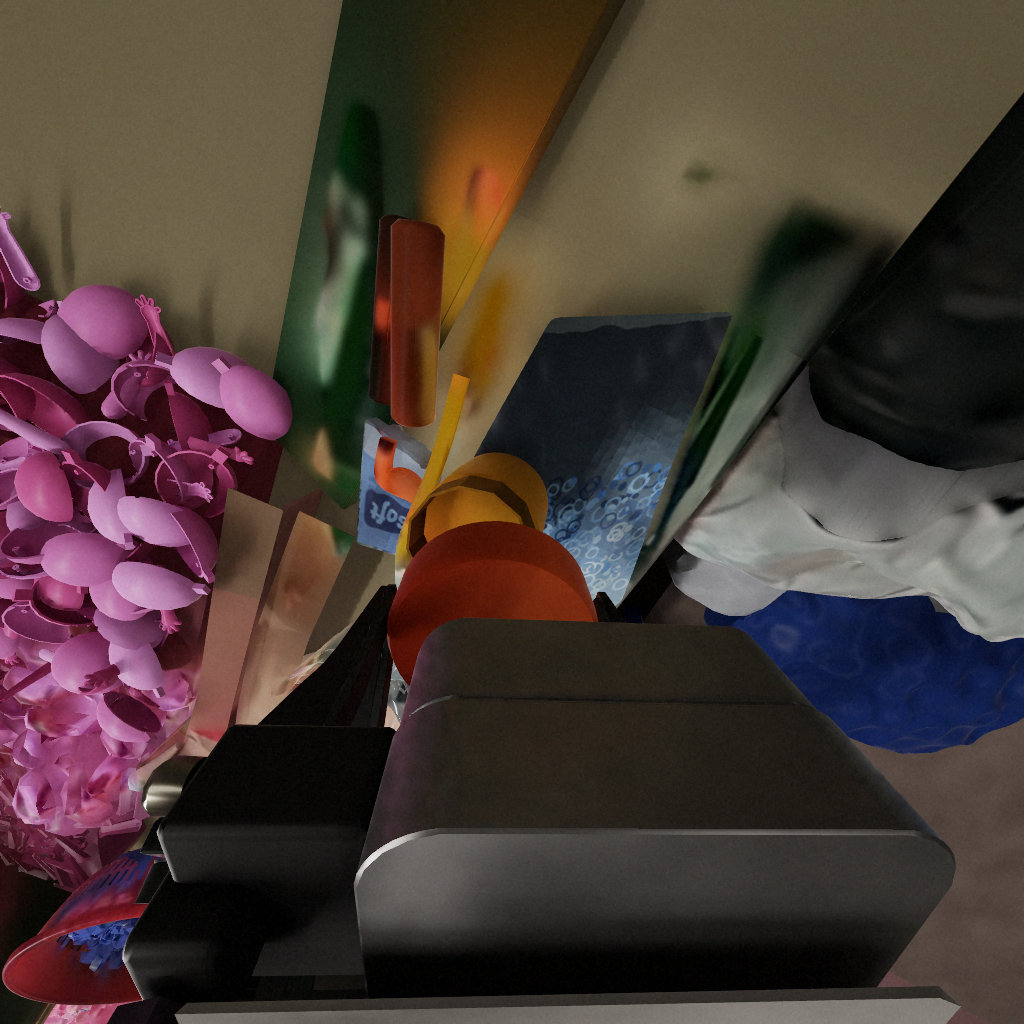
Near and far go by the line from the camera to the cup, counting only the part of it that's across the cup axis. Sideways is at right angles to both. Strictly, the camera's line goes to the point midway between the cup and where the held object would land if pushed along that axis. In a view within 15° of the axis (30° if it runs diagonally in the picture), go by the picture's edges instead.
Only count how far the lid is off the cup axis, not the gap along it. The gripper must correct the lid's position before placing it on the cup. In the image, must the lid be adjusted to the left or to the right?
To the left
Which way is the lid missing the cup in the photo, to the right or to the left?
It's missing it to the right.
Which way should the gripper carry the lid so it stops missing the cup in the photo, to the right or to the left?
It should carry it to the left.
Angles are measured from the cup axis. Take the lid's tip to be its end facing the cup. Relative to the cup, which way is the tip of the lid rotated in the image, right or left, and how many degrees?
Left, 12.3 degrees
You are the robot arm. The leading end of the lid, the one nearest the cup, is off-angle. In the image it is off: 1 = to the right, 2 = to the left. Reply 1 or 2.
2
